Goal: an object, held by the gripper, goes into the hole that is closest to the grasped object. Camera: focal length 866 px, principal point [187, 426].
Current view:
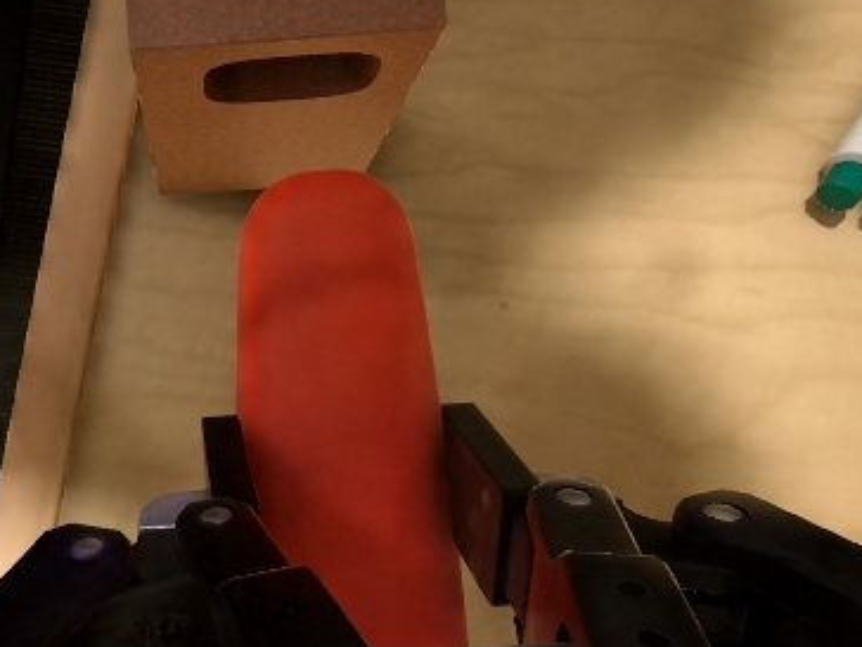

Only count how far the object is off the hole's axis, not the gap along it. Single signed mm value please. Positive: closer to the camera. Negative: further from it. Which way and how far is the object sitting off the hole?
2.2
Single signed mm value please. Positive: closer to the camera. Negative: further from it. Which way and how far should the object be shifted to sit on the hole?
-2.2
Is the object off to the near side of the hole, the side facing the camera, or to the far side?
near
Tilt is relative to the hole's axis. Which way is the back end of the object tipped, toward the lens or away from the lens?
Toward the lens
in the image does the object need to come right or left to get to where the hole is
left
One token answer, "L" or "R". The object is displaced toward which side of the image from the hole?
R
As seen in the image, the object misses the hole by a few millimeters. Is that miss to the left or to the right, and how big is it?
To the right, 4.2 mm
